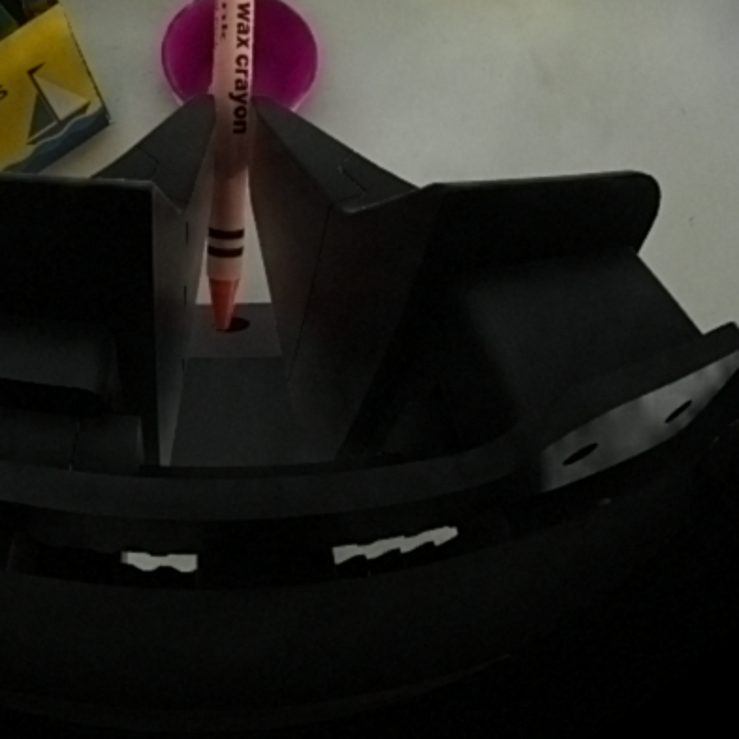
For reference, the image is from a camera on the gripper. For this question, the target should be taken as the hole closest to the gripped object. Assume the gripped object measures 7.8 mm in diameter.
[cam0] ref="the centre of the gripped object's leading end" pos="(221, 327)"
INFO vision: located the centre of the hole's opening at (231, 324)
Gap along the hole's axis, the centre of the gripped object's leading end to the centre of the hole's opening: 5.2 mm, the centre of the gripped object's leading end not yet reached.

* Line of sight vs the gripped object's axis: 63°
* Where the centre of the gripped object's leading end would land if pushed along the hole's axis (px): (222, 347)
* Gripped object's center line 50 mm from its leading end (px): (231, 106)
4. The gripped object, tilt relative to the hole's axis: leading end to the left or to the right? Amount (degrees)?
Left, 5°
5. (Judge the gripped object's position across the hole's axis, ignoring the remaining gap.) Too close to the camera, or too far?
Too close.
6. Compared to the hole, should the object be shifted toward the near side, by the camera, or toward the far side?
Toward the far side, 12 mm.
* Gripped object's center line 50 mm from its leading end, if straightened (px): (208, 106)
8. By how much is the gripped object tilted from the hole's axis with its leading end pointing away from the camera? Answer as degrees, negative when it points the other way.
1
